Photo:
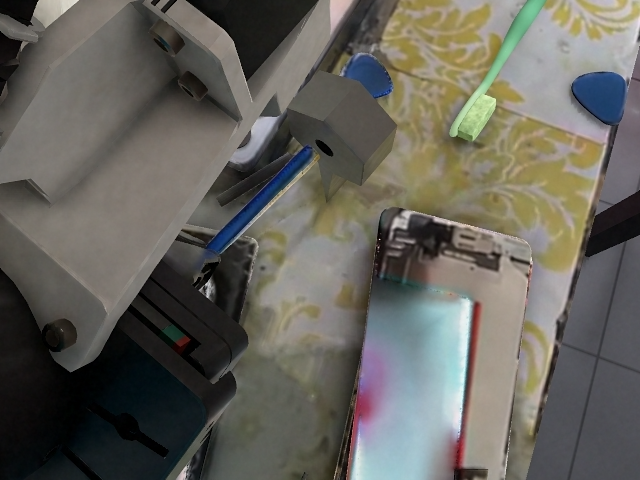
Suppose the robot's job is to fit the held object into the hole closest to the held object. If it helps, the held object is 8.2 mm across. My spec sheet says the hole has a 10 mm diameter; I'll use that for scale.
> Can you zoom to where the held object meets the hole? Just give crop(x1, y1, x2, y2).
crop(250, 100, 350, 200)
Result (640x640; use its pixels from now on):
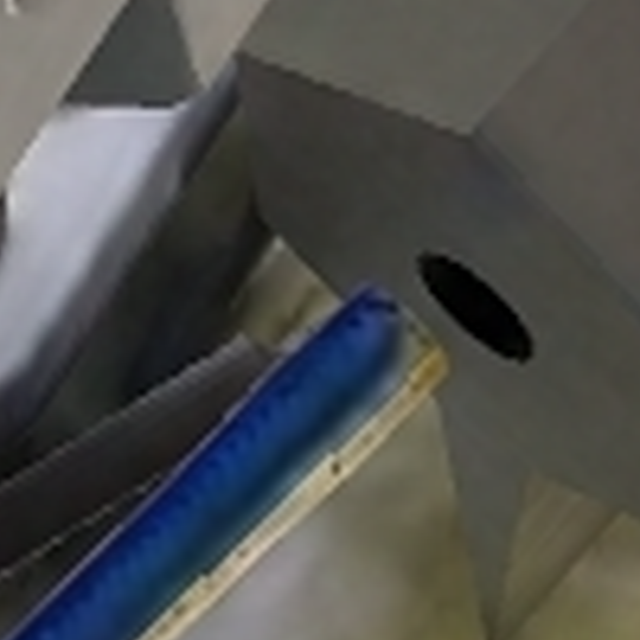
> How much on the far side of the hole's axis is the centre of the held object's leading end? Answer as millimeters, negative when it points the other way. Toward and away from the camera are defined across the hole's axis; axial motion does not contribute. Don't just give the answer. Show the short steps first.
Leading end at [403, 330], hole at [475, 307]
Gap along the axis ≈ 5.2 mm
Pushed straight in, it lands at [453, 273]
Its miss has a component of 10.0 px toward the camera
Scale that way ≈ 5.02 px/mm
Offset = 10.0 / 5.02 = 2.0 mm
=> -2.0
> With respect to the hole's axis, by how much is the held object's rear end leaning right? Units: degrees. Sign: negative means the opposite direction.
-3
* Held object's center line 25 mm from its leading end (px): [135, 593]
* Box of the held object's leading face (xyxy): [358, 284, 447, 376]
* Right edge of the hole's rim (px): [532, 360]
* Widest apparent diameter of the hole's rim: 153 px
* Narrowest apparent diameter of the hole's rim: 50 px
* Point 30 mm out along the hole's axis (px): [180, 638]
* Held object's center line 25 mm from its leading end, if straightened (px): [152, 609]
